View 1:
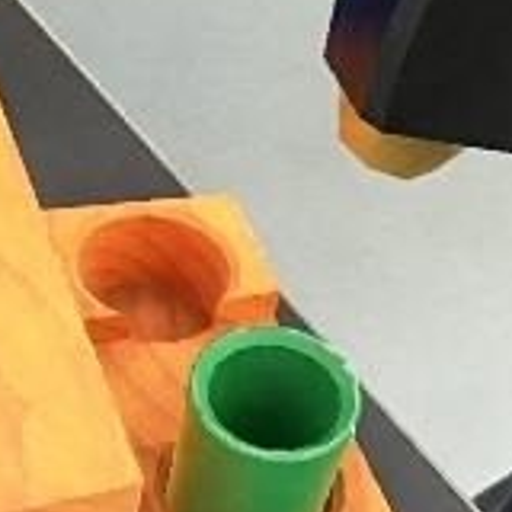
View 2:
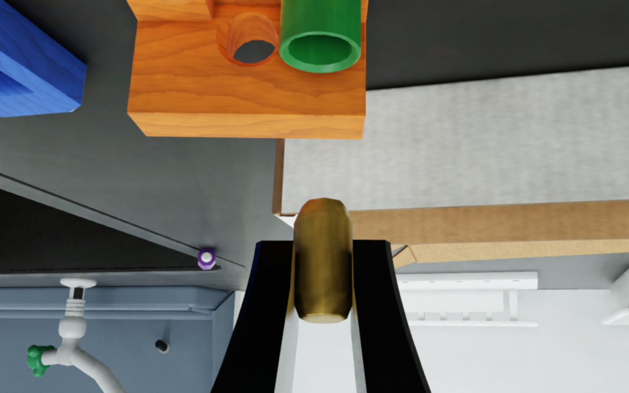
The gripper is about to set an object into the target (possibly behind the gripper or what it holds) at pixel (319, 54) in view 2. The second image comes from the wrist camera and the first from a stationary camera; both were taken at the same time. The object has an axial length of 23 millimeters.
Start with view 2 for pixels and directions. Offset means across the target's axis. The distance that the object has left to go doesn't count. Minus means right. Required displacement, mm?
1.7 mm
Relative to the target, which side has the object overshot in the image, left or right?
Right
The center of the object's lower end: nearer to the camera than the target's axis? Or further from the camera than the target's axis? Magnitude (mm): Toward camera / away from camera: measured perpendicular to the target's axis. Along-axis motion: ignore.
2.1 mm nearer
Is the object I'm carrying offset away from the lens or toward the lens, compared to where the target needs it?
It's offset toward the lens.
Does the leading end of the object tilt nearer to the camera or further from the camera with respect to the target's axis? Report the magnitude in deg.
9° further
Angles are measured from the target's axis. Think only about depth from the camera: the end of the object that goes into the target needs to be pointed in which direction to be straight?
Toward the camera
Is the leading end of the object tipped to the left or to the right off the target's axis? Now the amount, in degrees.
1° left
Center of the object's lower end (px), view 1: (384, 146)
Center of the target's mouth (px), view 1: (277, 389)
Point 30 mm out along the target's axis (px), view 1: (341, 176)
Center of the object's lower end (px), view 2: (324, 205)
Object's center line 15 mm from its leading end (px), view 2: (323, 277)
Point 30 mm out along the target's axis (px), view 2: (316, 185)
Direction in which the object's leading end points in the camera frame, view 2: [0.01, -0.91, 0.40]
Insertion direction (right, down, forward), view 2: [0.03, -0.96, 0.26]
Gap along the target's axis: 34.8 mm
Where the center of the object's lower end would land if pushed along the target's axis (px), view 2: (327, 49)
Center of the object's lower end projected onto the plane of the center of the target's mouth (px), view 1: (301, 397)
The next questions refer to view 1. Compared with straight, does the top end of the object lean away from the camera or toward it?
away
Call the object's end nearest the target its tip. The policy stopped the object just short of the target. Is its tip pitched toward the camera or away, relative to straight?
Its tip is pitched toward the camera.
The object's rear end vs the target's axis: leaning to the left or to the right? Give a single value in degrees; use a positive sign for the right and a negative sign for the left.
7
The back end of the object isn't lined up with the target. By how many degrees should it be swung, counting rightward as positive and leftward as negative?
-7°
